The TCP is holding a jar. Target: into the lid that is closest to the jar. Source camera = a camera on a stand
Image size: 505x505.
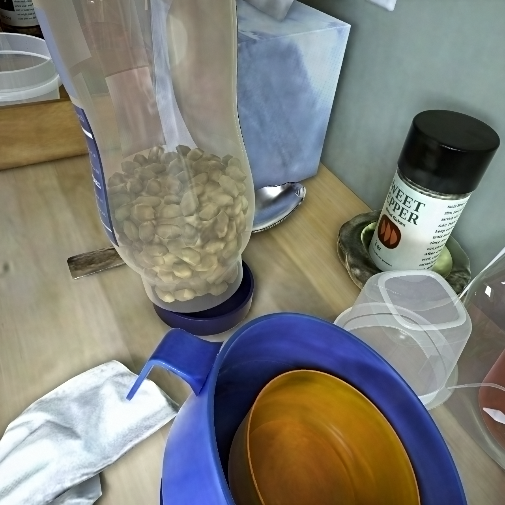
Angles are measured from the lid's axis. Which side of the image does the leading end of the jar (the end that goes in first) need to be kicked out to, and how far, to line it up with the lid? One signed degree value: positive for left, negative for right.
9.2°
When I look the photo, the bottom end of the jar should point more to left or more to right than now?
left
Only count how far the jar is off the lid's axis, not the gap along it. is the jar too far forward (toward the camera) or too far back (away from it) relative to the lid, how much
too far forward, 5 mm
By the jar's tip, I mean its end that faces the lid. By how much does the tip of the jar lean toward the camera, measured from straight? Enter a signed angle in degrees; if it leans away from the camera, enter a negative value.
5.9°
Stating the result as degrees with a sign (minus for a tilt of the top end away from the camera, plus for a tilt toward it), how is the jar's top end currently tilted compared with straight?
-5.9°
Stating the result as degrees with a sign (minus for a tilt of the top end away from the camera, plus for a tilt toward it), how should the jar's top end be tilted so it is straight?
+5.9°
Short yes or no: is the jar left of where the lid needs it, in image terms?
Yes
